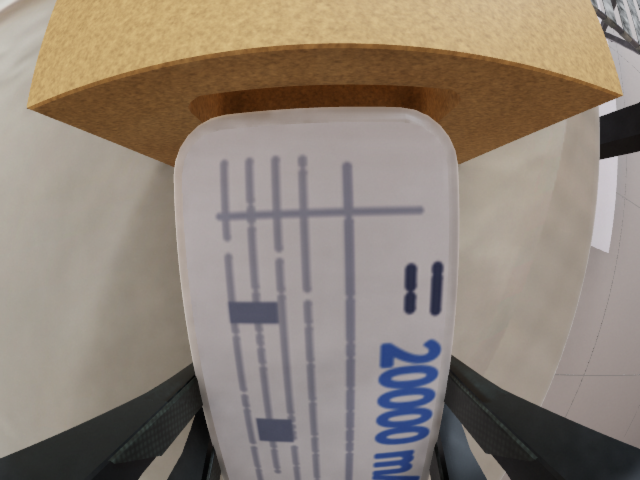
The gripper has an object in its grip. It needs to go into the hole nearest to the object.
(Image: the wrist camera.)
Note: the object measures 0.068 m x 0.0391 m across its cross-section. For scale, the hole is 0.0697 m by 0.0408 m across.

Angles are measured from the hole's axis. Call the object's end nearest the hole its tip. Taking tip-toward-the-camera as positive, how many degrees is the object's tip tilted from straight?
4 degrees
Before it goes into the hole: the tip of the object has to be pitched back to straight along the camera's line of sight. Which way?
Away from the lens
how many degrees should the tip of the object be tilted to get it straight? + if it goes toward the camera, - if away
-4°
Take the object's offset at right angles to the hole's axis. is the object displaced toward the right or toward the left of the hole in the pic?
toward the left
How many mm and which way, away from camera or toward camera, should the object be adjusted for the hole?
3.5 mm away from the camera.
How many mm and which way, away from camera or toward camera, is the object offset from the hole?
3.5 mm toward the camera.
